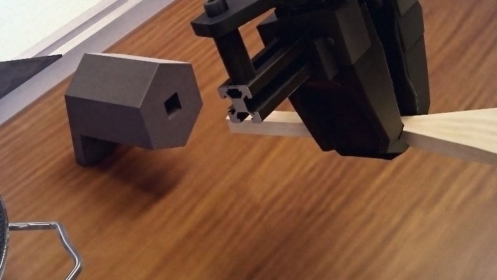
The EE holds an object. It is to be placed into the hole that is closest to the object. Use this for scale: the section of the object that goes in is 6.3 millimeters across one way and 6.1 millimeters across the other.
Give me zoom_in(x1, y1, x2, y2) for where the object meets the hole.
zoom_in(100, 20, 290, 210)
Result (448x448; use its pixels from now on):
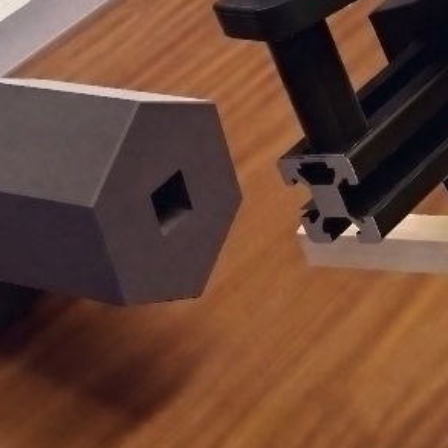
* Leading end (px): [310, 237]
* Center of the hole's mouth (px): [171, 202]
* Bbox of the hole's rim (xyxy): [149, 168, 193, 236]
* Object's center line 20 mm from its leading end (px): [418, 241]
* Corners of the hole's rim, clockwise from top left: [149, 195], [180, 168], [193, 210], [163, 236]
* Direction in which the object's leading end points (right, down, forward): [-0.78, -0.04, 0.63]
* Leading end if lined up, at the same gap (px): [300, 224]
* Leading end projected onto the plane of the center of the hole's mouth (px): [182, 215]
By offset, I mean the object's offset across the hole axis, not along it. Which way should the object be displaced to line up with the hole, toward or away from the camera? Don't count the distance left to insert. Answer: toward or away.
toward
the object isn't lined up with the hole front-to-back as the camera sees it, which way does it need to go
forward, toward the camera
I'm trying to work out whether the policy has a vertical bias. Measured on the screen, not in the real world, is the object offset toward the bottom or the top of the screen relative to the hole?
Bottom
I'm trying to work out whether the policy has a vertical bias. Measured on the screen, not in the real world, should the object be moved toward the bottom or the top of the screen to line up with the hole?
Top
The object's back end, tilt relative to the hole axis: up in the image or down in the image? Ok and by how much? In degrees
Up, 6°
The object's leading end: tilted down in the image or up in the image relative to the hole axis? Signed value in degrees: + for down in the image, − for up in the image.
6
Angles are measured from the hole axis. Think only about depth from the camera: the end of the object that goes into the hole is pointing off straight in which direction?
Away from the camera
